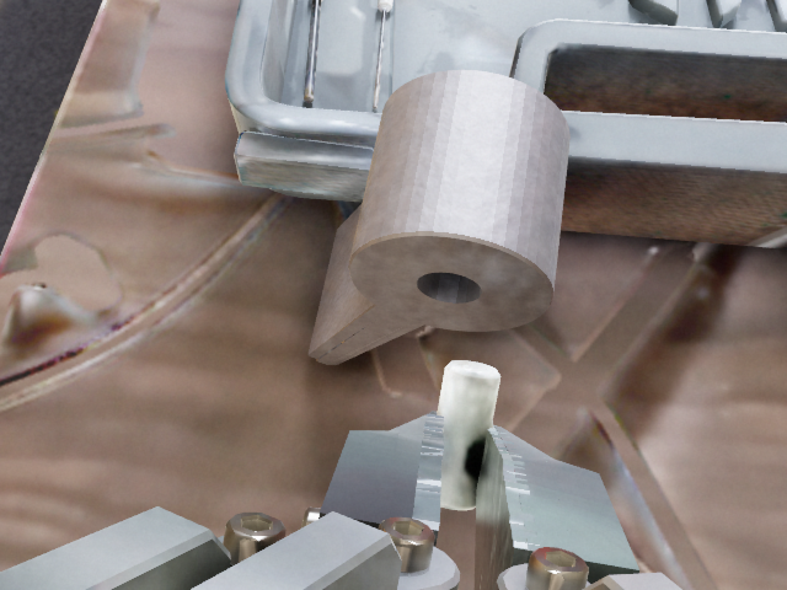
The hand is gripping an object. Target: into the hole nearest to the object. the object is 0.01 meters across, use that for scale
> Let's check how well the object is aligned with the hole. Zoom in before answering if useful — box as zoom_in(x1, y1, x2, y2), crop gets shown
zoom_in(310, 170, 720, 580)
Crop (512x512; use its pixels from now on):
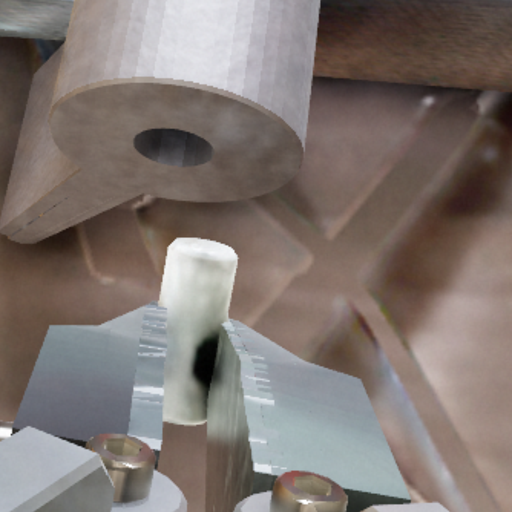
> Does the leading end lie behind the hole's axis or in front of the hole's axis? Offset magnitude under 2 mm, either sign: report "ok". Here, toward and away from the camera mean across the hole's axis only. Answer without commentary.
In front
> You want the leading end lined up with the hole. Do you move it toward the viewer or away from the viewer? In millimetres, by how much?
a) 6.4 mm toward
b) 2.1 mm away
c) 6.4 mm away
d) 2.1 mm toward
c
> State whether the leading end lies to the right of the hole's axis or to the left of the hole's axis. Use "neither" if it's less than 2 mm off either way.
Right
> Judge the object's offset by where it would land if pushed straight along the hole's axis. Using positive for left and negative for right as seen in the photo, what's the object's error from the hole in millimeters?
-6.0 mm
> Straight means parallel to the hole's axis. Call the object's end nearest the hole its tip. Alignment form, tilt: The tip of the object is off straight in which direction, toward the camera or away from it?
The tip is off straight by 34° toward the camera.
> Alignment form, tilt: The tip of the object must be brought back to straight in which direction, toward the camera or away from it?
The tip must be brought back 34° away from the camera.
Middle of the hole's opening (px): (173,147)
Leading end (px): (204,245)
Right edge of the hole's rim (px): (214,154)
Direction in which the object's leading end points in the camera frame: [0.16, -0.98, -0.15]
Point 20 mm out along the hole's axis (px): (151,282)
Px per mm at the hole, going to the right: 7.2
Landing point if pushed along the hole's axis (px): (220,133)
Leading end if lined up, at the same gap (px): (155,255)
